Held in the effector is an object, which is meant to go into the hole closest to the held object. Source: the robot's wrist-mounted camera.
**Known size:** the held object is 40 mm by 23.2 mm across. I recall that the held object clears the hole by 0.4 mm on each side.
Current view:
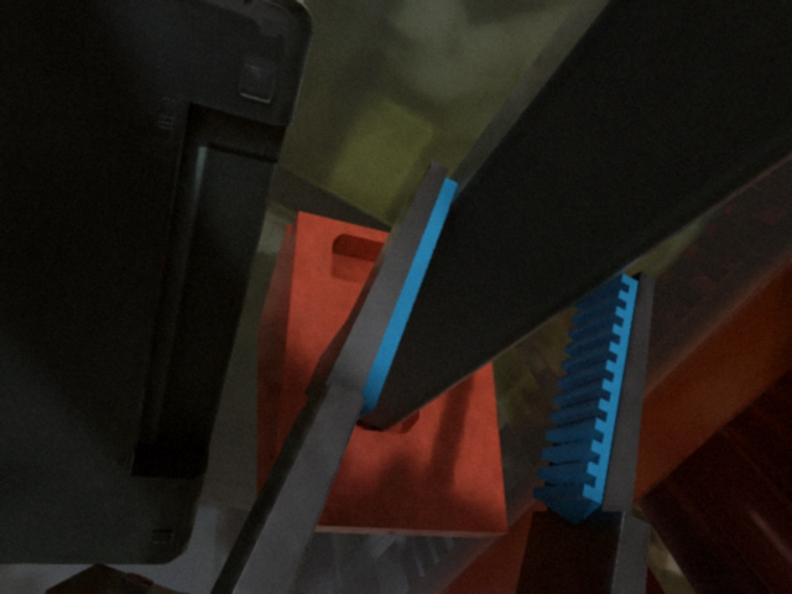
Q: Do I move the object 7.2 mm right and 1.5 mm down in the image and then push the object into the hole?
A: No. Turn the object 18° counterclockwise, as seen from its back end. Then make that move, and push it straight in.
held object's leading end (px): (362, 389)
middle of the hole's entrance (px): (373, 400)
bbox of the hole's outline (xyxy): [322, 368, 419, 433]
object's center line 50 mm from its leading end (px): (413, 340)
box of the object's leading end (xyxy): [306, 348, 411, 430]
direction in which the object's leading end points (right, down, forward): [-0.37, 0.44, 0.82]
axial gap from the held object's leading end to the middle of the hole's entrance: 6.8 mm
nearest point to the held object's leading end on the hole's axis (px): (379, 395)
